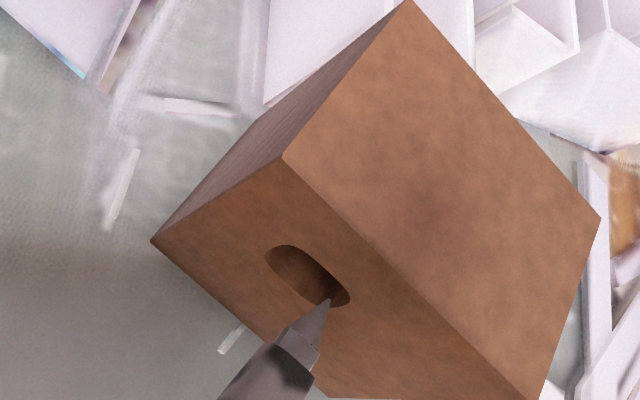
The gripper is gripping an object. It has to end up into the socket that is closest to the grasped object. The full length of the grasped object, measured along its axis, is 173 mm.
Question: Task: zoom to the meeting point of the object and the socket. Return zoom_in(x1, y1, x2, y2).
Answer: zoom_in(170, 150, 420, 400)
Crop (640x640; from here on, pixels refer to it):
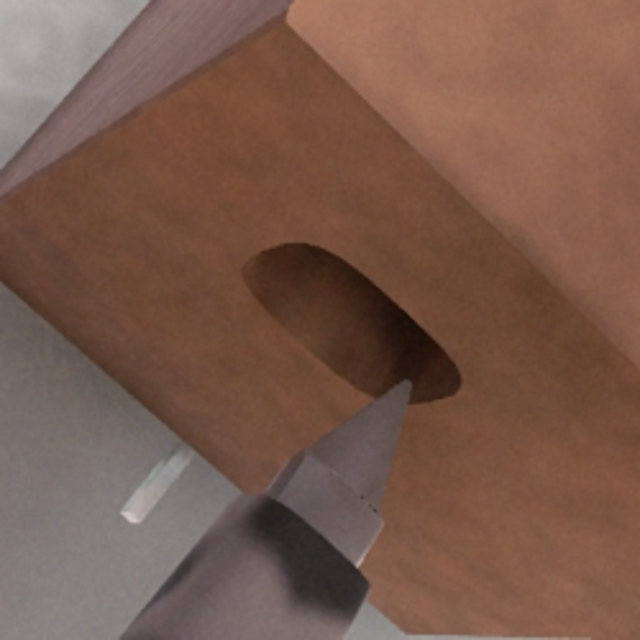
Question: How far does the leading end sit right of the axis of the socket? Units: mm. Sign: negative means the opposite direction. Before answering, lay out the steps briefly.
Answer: Leading end at [408, 381], socket at [349, 327]
Gap along the axis ≈ 1.1 mm
Pushed straight in, it lands at [415, 371]
Its miss has a component of 79.3 px right
Scale that way ≈ 12.26 px/mm
Offset = 79.3 / 12.26 = 6.5 mm
Final answer: 6.5
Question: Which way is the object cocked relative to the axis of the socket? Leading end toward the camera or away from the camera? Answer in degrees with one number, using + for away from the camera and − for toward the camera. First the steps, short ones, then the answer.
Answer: If it were straight, the object would be seen about 65° from end-on
It's seen about 66° from end-on
Its tail end leans 66 - 65 = 1° away from the camera, so its leading end points toward the camera
Final answer: -1
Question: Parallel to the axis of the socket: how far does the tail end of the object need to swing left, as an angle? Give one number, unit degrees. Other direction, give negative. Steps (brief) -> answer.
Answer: Leading end at [408, 381]
20 mm back along its center line: [272, 587]
If it were straight, that would be at [278, 590]
The difference has a component of 6.8 px left
At about 13.47 px/mm, that's 6.8 / 13.47 = 0.5 mm
Its tail end leans asin(0.5 / 20) = 1° that way, so its leading end points right
Final answer: -1
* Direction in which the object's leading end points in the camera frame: [0.52, -0.68, 0.51]
